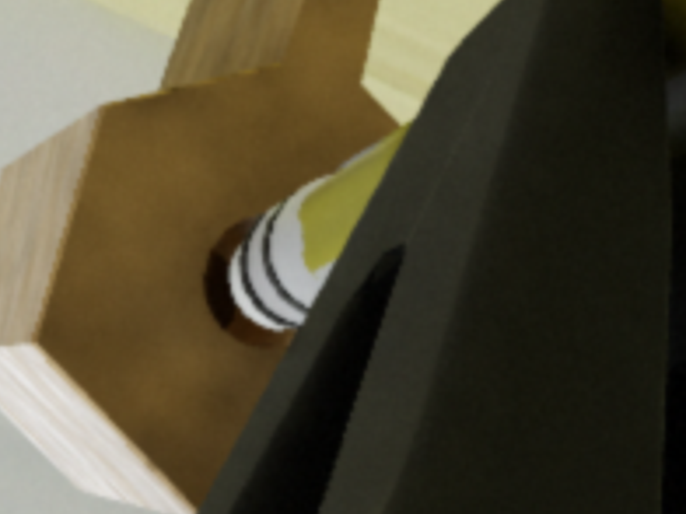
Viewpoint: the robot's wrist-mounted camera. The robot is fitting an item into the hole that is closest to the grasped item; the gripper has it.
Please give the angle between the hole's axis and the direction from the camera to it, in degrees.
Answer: 13 degrees
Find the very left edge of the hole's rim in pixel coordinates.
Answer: (203,280)
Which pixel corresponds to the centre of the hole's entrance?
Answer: (270,281)
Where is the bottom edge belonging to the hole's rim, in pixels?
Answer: (269,349)
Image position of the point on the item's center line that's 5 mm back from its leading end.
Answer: (300,266)
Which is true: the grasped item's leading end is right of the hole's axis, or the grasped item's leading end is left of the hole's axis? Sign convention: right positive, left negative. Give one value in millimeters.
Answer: 0
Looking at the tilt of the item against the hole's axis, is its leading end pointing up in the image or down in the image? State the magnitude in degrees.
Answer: Down, 7 degrees
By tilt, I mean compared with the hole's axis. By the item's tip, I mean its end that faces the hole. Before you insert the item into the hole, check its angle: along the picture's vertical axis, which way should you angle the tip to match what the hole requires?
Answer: Up
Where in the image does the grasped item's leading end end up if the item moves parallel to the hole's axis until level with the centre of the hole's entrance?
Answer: (270,280)
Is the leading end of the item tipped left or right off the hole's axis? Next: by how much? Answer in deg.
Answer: Left, 3 degrees
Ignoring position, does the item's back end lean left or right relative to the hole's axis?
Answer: Right
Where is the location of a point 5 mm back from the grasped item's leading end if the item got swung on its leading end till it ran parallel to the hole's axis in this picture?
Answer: (296,275)
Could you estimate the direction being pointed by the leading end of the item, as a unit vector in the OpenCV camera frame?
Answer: [-0.33, 0.27, 0.90]
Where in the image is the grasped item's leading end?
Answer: (277,278)
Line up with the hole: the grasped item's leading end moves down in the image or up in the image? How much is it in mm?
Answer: 0 mm
